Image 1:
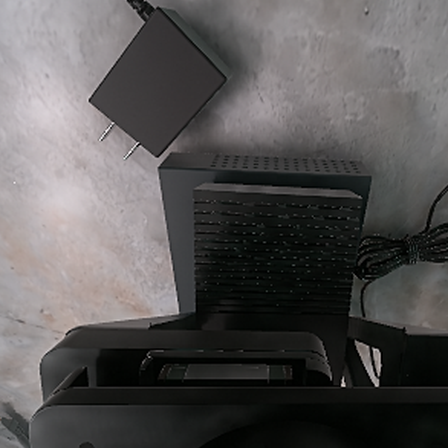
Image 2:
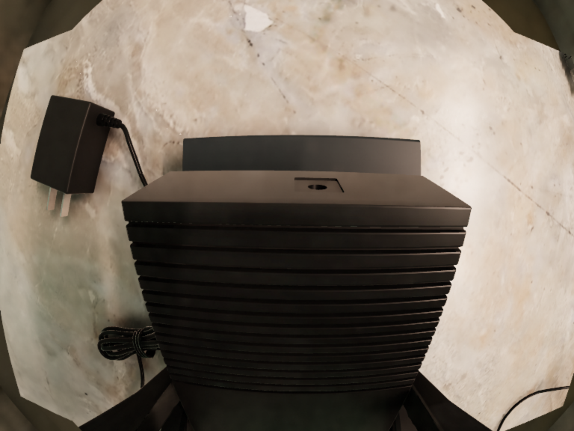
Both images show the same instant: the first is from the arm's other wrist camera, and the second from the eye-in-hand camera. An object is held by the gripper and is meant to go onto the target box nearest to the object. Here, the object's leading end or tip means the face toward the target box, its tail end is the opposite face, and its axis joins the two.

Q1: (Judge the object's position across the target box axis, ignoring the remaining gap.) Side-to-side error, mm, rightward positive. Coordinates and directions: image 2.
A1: -4.3 mm
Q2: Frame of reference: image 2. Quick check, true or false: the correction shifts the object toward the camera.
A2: True
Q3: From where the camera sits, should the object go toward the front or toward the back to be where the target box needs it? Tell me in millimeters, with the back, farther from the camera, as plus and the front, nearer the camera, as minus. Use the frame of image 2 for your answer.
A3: -5.9 mm
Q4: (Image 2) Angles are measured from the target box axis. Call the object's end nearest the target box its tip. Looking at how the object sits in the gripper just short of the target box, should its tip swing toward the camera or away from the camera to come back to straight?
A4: Its tip should swing 16° away from the camera.
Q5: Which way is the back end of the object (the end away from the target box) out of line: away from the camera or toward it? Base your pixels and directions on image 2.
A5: Away from the camera
